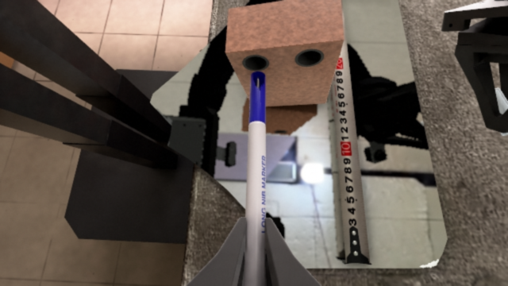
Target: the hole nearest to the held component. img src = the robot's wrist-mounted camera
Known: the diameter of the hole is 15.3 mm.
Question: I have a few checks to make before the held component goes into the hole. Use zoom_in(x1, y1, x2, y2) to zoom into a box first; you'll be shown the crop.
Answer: zoom_in(180, 50, 290, 160)
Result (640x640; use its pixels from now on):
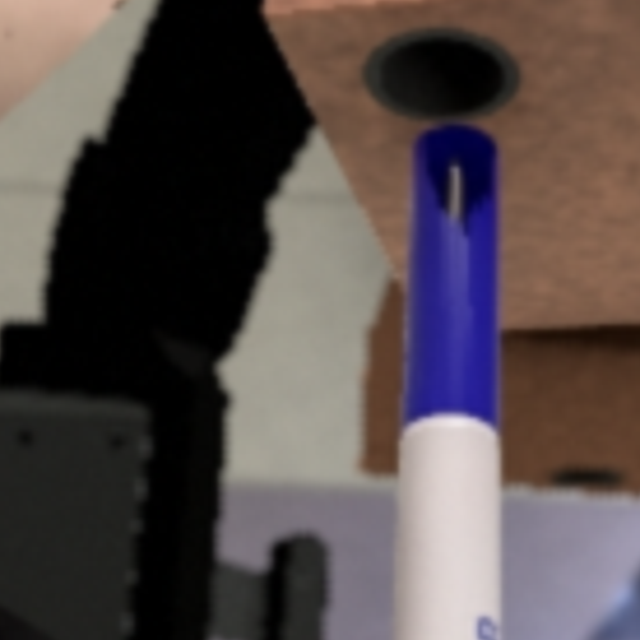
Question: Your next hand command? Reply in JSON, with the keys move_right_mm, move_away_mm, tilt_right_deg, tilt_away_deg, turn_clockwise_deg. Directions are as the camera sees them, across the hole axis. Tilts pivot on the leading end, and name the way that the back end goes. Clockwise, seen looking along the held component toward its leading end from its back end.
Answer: {"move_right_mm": -1.9, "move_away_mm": 2.1, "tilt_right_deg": -1, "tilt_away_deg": 11, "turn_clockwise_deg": 0}
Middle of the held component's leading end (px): (455, 153)
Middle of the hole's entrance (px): (441, 78)
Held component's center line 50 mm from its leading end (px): (448, 539)
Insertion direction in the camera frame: [0.03, -0.97, 0.24]
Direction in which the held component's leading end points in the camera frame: [0.02, -0.91, 0.42]
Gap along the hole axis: 11.3 mm
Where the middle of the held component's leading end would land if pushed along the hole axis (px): (457, 68)
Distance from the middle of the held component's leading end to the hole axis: 2.9 mm
